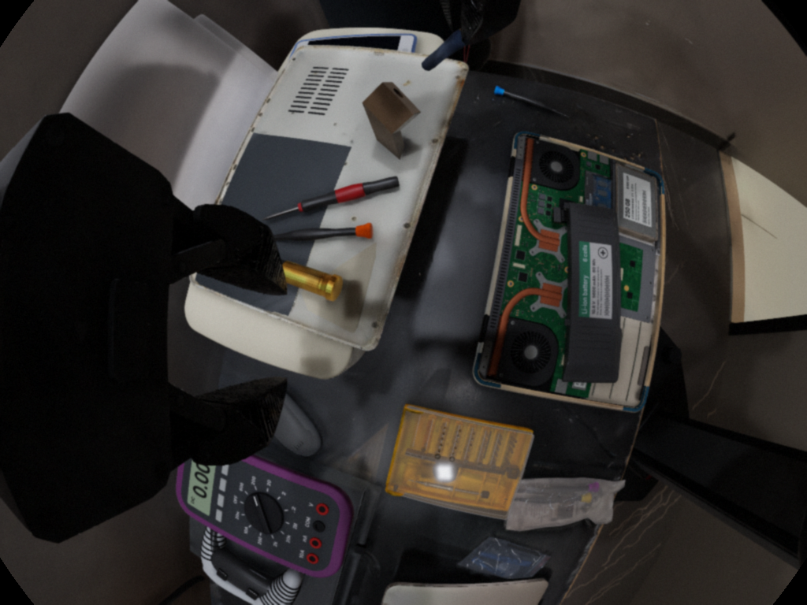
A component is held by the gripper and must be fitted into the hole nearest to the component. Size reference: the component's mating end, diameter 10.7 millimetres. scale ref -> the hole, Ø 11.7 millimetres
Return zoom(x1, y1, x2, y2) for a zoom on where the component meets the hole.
zoom(370, 20, 470, 120)
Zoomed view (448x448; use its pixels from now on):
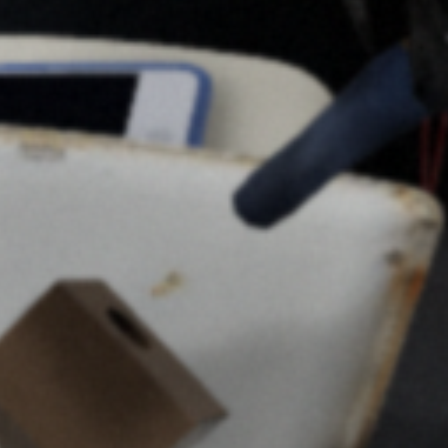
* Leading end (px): x=242, y=218
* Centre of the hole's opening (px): x=129, y=328
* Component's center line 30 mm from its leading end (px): x=365, y=116
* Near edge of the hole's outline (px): x=123, y=333
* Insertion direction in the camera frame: [-0.70, 0.41, 0.59]
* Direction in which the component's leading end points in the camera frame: [-0.70, 0.42, 0.58]
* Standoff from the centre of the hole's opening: 31 mm
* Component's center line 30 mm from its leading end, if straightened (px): x=365, y=116
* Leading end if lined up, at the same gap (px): x=249, y=221
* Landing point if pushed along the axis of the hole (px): x=120, y=327
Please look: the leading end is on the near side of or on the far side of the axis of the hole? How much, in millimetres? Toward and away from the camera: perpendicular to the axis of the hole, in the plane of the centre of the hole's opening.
Hard to tell from this view: probably between 12 mm to the near side and 1 mm to the far side. A closer look or another angle would help.
